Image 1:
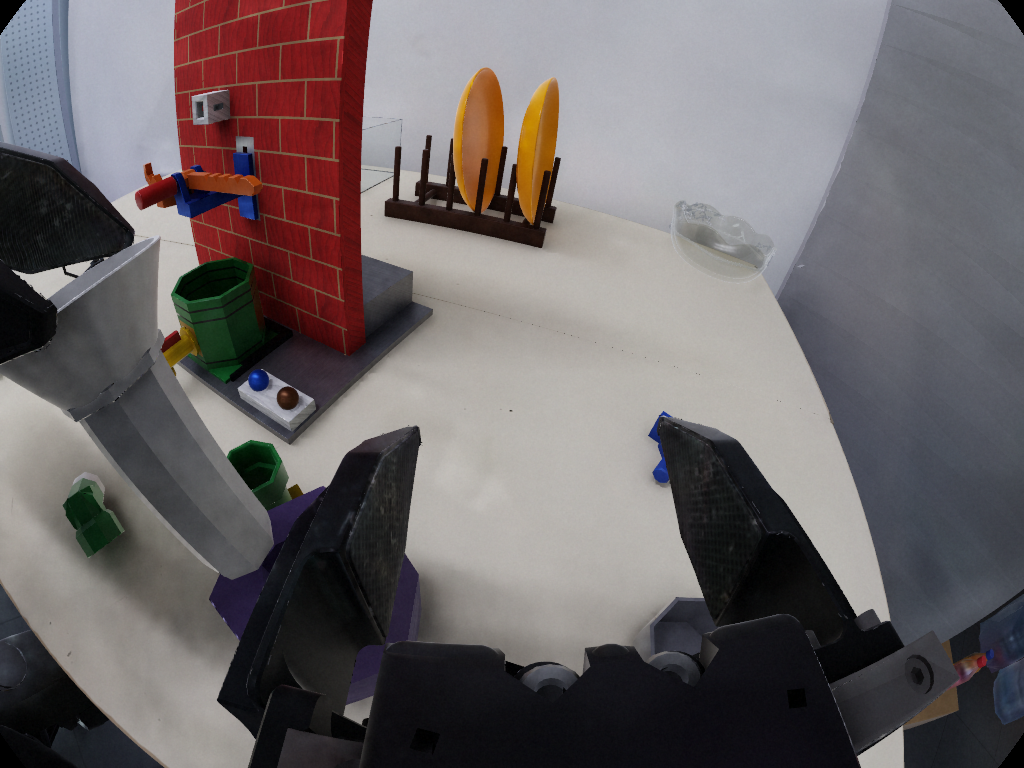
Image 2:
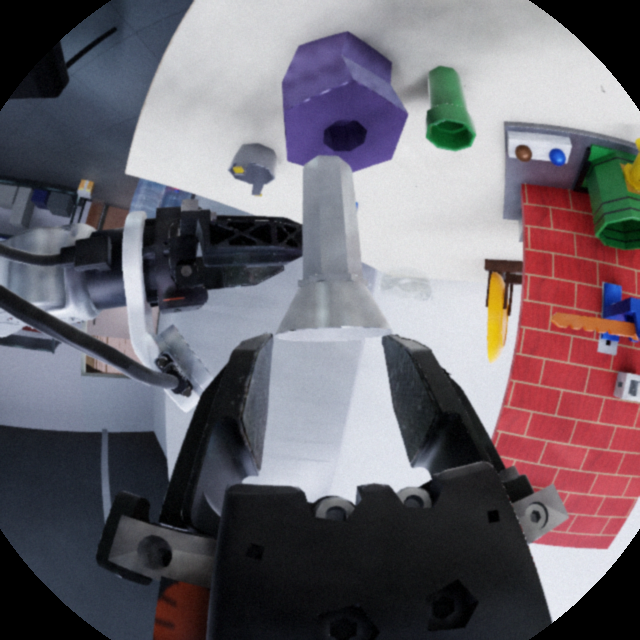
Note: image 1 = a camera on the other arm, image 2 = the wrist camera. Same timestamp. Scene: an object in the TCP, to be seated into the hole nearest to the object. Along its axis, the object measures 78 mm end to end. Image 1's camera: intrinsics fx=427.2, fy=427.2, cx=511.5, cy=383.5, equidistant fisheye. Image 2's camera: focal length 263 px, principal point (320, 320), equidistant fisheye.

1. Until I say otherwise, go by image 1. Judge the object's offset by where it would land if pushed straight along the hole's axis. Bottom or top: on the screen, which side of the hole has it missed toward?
bottom
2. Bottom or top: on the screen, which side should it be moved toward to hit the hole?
top
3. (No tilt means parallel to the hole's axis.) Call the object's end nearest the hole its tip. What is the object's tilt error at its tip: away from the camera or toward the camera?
The tip is off by 5° away from the camera.
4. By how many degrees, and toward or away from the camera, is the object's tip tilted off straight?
5 degrees, away from the camera.
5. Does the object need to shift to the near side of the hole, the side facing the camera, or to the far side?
far
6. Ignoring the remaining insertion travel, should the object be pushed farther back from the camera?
Yes.
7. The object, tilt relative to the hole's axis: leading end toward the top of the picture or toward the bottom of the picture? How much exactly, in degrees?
up, 1°
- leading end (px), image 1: (242, 545)
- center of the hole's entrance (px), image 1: (290, 563)
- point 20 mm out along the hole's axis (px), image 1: (258, 527)
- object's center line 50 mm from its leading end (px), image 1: (132, 407)
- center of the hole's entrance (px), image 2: (345, 136)
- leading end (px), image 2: (326, 169)
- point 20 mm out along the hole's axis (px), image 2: (351, 160)
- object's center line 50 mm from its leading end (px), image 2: (331, 264)
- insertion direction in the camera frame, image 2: [-0.11, -0.98, 0.19]
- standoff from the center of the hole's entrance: 27.8 mm
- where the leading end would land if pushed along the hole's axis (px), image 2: (319, 135)
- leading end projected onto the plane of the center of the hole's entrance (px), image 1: (292, 596)
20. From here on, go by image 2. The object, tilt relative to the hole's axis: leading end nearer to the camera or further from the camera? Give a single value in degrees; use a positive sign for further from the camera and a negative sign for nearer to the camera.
0
